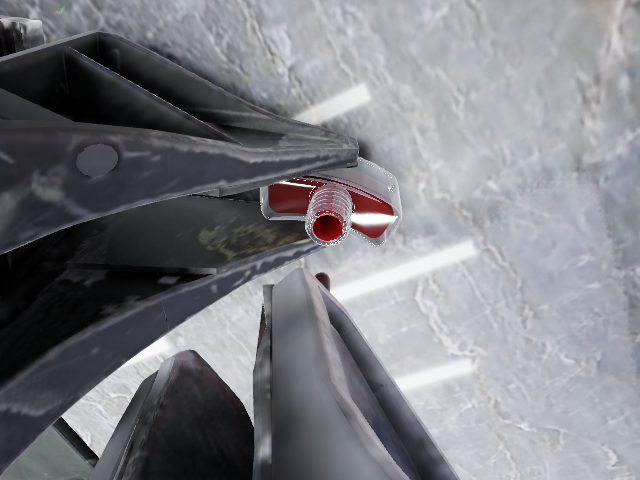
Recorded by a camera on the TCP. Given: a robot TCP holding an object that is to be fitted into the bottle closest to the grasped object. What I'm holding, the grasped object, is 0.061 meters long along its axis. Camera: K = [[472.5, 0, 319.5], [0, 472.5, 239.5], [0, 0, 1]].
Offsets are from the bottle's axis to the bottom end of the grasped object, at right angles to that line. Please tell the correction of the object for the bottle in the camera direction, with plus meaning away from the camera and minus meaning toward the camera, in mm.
-2 mm
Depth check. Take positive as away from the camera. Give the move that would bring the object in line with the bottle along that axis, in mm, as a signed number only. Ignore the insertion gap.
-2
